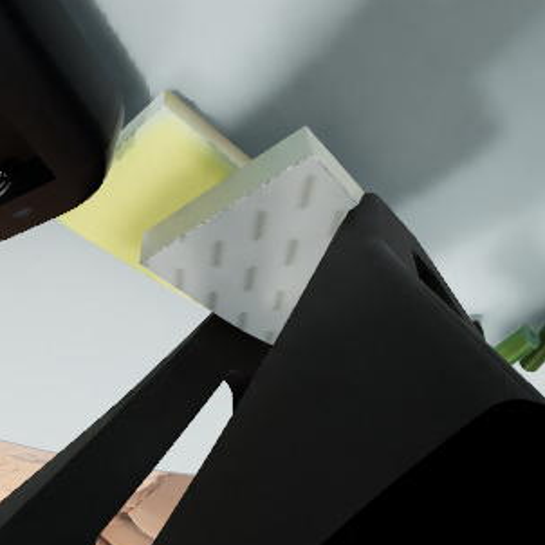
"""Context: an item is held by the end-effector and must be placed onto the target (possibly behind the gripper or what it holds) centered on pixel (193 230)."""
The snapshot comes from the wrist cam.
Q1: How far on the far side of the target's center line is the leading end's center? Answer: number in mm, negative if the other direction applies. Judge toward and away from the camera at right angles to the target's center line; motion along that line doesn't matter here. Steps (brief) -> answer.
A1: Leading end at (302, 257), target at (193, 230)
Gap along the axis ≈ 11.7 mm
Pushed straight on, it lands at (293, 215)
Its miss has a component of 7.1 px toward the camera
Scale that way ≈ 3.36 px/mm
Offset = 7.1 / 3.36 = 2.1 mm
=> -2.1

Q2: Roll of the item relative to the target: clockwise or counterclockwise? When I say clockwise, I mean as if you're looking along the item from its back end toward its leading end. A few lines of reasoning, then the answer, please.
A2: Across its leading end, its midline runs from (231, 295) to (381, 211)
Matched to the target, that would run from (235, 297) to (378, 208)
So it's rolled about 4° clockwise
=> clockwise

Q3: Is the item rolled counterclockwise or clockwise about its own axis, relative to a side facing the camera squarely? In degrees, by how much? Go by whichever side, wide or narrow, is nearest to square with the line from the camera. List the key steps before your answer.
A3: Across its leading end, its midline runs from (231, 295) to (381, 211)
Square to the camera, that would run from (211, 271) to (392, 240)
So it's rolled about 29° counterclockwise
=> counterclockwise, 29°

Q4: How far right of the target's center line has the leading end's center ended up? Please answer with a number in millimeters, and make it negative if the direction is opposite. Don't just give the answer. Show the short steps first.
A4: Leading end at (302, 257), target at (193, 230)
Gap along the axis ≈ 11.7 mm
Pushed straight on, it lands at (293, 215)
Its miss has a component of 102.1 px right
Scale that way ≈ 4.75 px/mm
Offset = 102.1 / 4.75 = 21.5 mm
=> 21.5

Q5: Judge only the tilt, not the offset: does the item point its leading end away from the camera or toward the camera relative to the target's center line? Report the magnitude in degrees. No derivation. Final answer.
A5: 0°

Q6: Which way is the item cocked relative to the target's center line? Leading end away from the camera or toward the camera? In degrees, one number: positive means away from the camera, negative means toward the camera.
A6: 0

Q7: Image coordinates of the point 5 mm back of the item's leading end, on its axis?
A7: (305, 276)

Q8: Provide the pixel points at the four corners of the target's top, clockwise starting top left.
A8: (49, 217), (165, 105), (332, 240), (213, 313)

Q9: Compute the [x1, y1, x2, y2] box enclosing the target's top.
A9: [49, 105, 332, 313]

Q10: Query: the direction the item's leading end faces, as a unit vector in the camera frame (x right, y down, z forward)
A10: [-0.10, -0.62, 0.77]

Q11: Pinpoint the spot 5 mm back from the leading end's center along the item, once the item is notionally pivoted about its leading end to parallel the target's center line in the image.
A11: (305, 276)

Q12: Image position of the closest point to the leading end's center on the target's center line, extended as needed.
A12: (192, 273)
